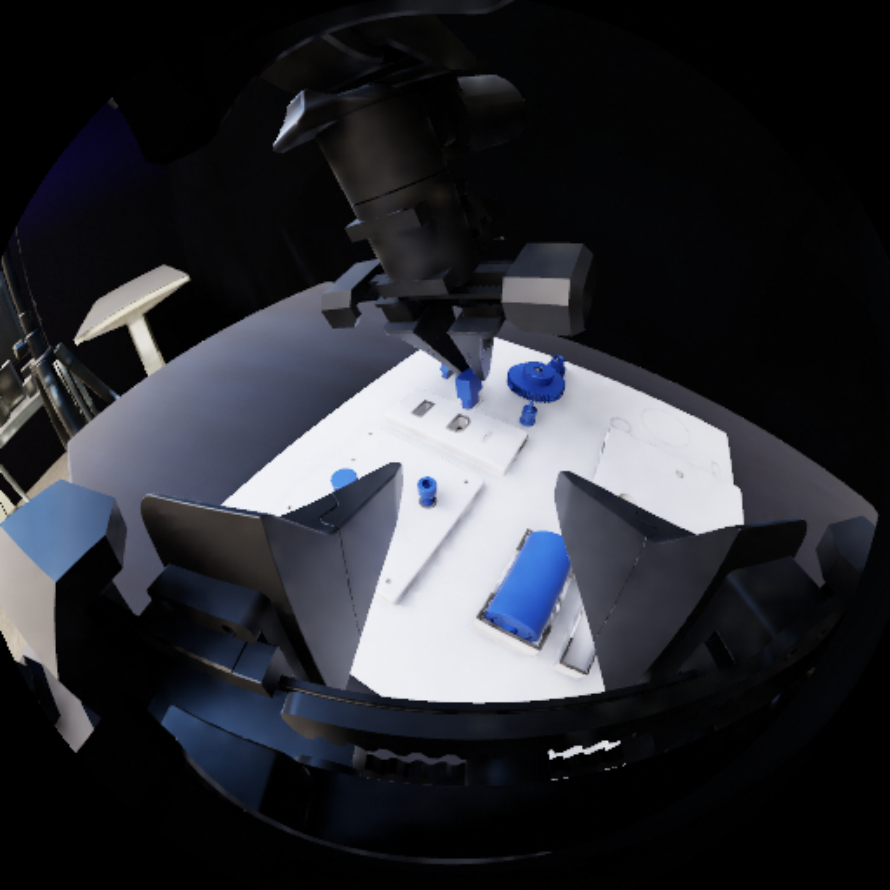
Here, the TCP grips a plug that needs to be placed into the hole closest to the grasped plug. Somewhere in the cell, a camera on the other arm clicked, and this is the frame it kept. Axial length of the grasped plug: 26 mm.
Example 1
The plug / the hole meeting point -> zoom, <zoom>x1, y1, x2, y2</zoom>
<zoom>370, 340, 550, 520</zoom>
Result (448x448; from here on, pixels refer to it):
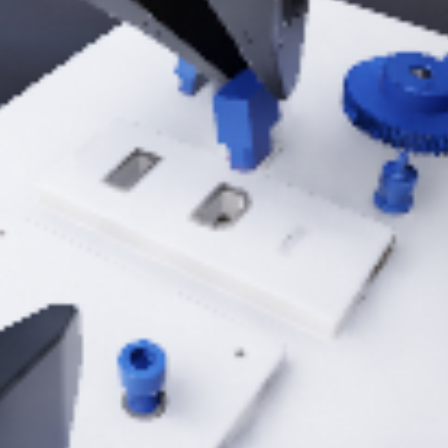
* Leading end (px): (253, 159)
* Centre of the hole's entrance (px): (223, 207)
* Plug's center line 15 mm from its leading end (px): (248, 117)
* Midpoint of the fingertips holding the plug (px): (261, 89)
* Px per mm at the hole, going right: 3.0
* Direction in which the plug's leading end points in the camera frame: [0.14, 0.81, 0.58]
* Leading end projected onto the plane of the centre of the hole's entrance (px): (247, 212)
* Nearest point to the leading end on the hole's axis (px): (227, 155)

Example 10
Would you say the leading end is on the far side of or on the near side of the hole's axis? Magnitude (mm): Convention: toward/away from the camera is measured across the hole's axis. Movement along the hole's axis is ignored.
Can't tell exactly from this view: somewhere between 4.0 mm to the near side and 6.0 mm to the far side. I'd look again from closer, or from another side.

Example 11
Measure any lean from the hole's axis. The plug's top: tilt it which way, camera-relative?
Toward the camera.

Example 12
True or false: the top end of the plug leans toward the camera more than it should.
False
